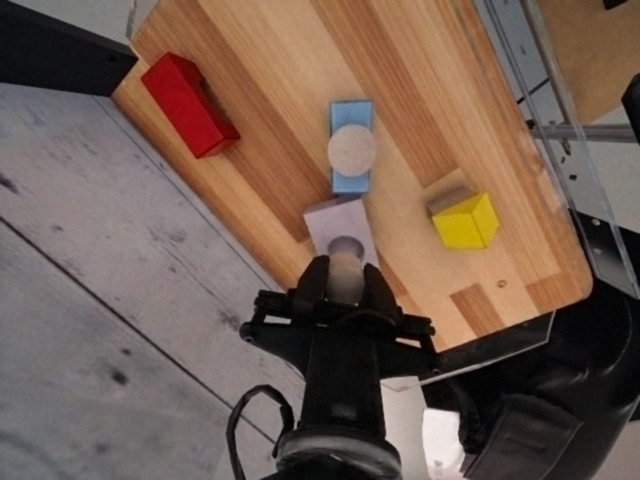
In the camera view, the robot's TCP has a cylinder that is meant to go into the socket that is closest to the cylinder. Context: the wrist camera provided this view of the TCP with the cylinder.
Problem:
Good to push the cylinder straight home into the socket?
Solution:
No. Swing the cylinder's back end 2 degrees left and 6 degrees farther from the camera, pivoting on its leading end. Then guide it straight in.
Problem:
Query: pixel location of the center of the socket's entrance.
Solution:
(345, 253)
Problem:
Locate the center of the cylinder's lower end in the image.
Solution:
(343, 268)
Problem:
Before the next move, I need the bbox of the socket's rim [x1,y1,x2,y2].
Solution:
[326, 235, 364, 269]
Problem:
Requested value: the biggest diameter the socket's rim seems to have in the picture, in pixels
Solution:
39 px
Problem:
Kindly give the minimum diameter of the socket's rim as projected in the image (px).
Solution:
34 px
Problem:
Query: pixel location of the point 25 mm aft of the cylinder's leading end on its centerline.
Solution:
(343, 285)
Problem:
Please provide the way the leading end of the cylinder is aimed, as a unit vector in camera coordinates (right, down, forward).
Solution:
[0.08, -0.31, 0.95]
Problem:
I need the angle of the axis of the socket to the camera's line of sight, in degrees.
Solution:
28 degrees
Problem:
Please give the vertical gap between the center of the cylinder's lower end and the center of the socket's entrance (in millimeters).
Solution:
24.1 mm
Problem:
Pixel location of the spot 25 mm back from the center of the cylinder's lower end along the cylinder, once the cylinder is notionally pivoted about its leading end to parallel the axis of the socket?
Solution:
(342, 288)
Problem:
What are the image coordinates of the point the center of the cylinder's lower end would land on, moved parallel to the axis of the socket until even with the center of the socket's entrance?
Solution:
(344, 254)
